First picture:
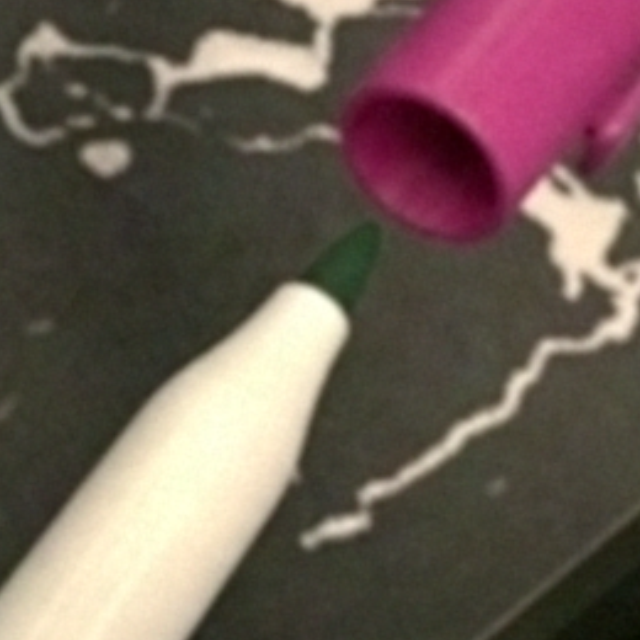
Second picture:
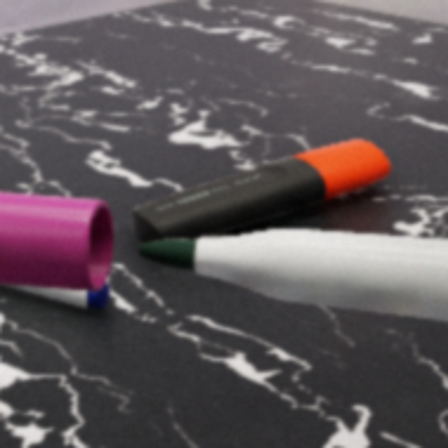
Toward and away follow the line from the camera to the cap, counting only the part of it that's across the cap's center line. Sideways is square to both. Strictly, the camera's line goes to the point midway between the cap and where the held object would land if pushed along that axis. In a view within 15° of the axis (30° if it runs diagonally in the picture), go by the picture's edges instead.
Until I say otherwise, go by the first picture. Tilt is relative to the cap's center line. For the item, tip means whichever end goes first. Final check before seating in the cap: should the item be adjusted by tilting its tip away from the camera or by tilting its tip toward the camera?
It should be adjusted by tilting its tip 2° away from the camera.
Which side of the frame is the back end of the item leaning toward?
Right
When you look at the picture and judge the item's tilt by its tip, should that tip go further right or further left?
The tip should go further right.
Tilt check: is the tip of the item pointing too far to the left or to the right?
left
